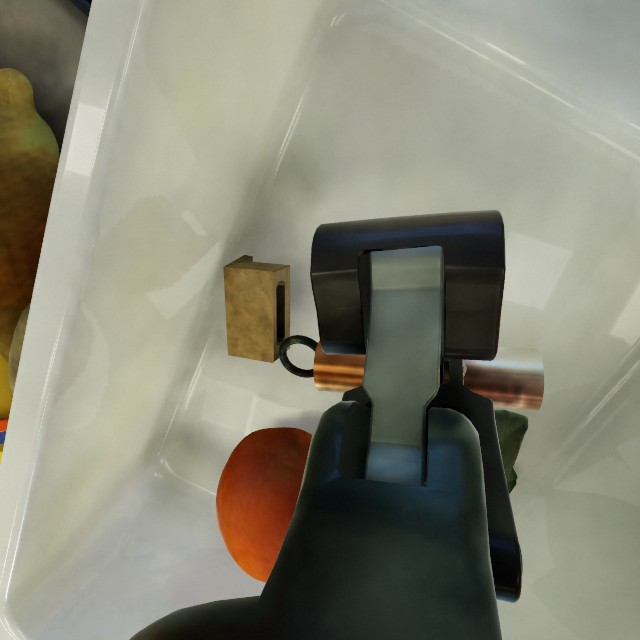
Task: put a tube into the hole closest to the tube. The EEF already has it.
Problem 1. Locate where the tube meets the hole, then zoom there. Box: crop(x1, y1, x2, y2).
crop(180, 230, 440, 490)
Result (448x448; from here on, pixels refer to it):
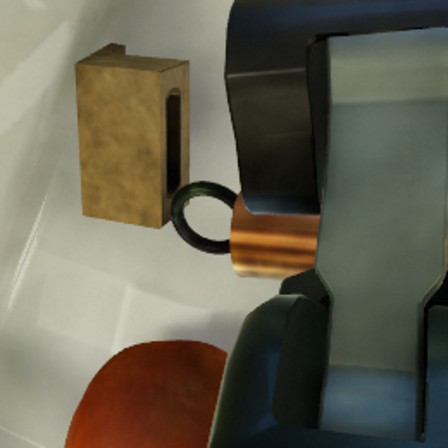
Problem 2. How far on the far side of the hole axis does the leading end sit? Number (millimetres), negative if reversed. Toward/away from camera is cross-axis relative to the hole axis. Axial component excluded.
+4
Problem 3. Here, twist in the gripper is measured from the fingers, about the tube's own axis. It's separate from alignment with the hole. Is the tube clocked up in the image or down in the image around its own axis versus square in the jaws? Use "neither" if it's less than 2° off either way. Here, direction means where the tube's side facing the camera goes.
Down
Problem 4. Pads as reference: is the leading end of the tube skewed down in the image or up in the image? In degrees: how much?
Up, 1°
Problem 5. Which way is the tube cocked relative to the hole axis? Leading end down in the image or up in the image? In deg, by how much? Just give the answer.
Down, 5°
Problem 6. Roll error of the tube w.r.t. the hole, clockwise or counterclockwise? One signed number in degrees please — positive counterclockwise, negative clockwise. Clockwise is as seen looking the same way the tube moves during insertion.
+15
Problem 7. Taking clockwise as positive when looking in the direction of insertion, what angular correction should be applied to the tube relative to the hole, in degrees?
15°
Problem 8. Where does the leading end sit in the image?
(170, 216)
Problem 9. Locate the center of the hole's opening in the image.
(173, 144)
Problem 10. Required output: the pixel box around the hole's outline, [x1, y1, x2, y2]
[166, 92, 180, 194]
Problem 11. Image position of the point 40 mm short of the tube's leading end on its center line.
(311, 225)
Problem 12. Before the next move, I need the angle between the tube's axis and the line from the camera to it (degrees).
66°
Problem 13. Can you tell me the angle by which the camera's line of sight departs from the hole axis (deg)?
66°
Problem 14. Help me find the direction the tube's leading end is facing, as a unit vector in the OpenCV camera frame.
[-0.95, -0.03, 0.31]
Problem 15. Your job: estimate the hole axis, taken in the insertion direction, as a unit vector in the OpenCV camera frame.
[-0.94, -0.13, 0.31]
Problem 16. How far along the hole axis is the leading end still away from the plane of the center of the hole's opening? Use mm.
1 mm
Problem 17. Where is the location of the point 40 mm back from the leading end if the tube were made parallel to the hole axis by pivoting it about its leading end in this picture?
(309, 239)
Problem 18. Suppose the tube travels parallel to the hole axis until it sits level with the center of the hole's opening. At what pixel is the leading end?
(167, 215)
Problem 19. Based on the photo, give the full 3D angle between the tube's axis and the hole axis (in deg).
5°
